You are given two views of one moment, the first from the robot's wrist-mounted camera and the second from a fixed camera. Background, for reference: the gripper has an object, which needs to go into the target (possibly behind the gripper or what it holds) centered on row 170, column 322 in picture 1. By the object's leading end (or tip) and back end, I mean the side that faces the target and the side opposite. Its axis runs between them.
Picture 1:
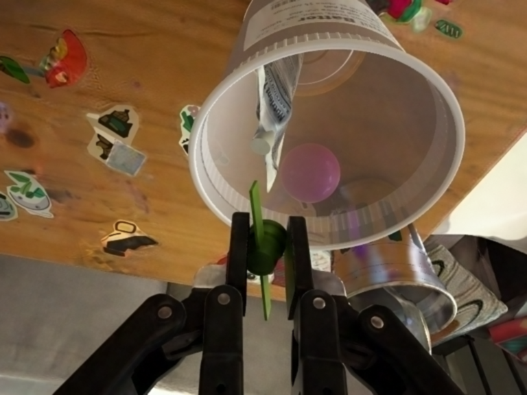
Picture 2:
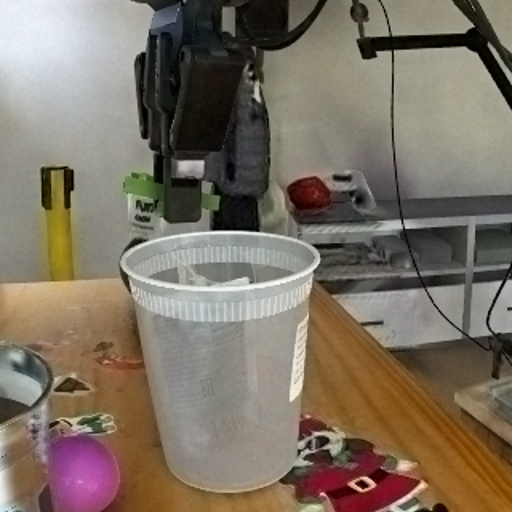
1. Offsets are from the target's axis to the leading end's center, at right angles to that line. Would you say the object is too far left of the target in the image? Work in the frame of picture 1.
Yes

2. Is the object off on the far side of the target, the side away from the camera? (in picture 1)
Yes

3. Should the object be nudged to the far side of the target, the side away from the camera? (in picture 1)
No

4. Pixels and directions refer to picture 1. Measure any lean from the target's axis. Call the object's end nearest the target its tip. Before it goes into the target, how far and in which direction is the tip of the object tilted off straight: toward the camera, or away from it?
16.7° away from the camera

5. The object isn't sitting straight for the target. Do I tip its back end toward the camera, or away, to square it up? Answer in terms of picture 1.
Away

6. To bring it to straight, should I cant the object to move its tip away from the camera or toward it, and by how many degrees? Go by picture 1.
Tip toward the camera, 16.7°

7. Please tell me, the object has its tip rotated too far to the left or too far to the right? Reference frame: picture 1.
Too far to the right.

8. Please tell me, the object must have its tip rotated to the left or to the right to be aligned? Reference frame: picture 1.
To the left.

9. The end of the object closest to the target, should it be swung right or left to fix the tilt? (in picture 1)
It should be swung left.
